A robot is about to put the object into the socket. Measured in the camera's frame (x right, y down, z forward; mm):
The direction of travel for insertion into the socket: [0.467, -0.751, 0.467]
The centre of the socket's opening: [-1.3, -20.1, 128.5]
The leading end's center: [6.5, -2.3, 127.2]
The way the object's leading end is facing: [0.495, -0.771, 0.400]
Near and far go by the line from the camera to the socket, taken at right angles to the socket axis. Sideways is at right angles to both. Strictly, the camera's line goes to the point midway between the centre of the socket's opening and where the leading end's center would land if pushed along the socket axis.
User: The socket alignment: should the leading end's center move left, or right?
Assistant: Left
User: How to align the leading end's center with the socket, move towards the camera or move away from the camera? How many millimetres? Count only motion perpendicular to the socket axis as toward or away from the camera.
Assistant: 3 mm towards
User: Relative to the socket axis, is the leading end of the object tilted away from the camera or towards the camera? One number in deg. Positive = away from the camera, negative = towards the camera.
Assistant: -4
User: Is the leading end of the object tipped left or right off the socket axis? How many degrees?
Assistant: 1° right
